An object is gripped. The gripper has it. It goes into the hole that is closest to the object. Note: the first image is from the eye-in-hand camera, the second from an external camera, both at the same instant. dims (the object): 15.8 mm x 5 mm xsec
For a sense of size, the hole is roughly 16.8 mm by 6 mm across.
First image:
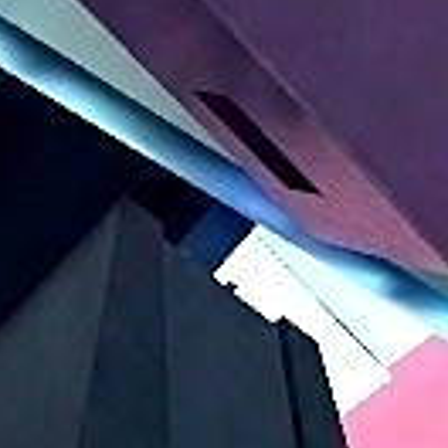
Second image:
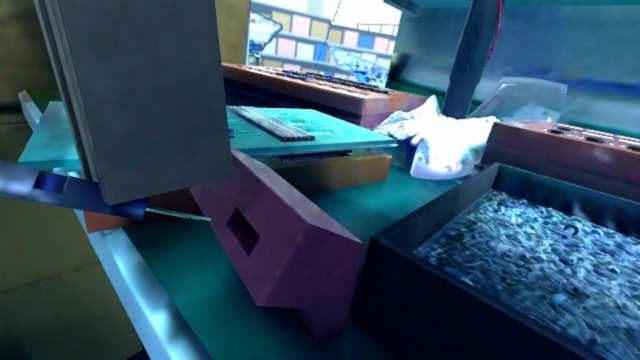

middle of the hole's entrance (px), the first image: (258, 143)
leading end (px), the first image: (188, 251)
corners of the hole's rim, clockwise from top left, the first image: (190, 89), (228, 95), (324, 196), (286, 187)
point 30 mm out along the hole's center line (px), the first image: (91, 394)
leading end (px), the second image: (198, 218)
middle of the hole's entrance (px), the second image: (242, 230)
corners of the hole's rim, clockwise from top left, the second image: (236, 207), (260, 237), (248, 256), (226, 223)
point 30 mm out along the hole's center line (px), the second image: (121, 195)
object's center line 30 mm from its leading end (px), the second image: (30, 185)
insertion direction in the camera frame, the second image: [0.63, 0.35, 0.69]
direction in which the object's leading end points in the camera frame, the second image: [0.64, 0.28, 0.71]
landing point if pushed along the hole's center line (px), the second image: (242, 230)
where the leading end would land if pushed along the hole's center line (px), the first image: (259, 145)
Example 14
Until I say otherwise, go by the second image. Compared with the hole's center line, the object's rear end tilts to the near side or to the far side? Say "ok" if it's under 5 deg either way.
ok
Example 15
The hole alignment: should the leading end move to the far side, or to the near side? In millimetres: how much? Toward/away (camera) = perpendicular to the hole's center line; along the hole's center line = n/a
far side, 0.2 mm
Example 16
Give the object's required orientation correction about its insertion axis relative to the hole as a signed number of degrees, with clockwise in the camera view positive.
27°
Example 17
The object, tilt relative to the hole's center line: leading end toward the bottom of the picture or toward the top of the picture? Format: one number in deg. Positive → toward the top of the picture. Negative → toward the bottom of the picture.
4
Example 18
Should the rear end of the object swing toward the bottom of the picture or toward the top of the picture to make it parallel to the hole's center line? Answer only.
up
